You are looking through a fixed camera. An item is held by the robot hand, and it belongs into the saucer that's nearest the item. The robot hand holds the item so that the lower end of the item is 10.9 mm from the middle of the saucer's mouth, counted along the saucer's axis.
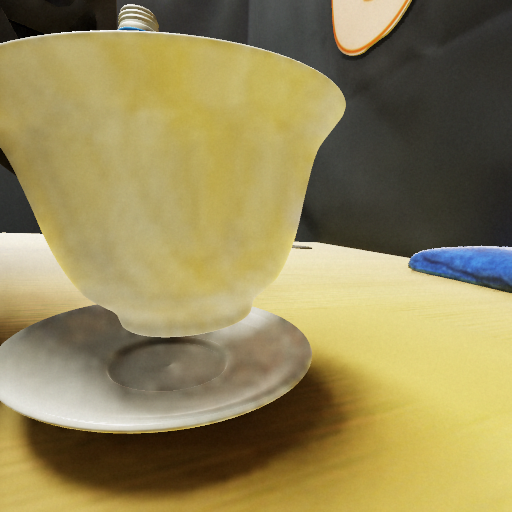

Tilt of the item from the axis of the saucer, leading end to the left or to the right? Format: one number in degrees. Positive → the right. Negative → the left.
+6
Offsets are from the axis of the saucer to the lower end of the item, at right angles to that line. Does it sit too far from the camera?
No.
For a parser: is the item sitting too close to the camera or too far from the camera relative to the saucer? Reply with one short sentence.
It is too close to the camera.
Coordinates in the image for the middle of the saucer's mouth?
[171, 333]
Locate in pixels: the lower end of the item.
[188, 312]
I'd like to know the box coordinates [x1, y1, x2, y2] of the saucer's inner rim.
[6, 299, 301, 415]
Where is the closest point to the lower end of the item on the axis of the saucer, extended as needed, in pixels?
[172, 301]
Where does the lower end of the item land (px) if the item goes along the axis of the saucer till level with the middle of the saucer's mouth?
[187, 348]
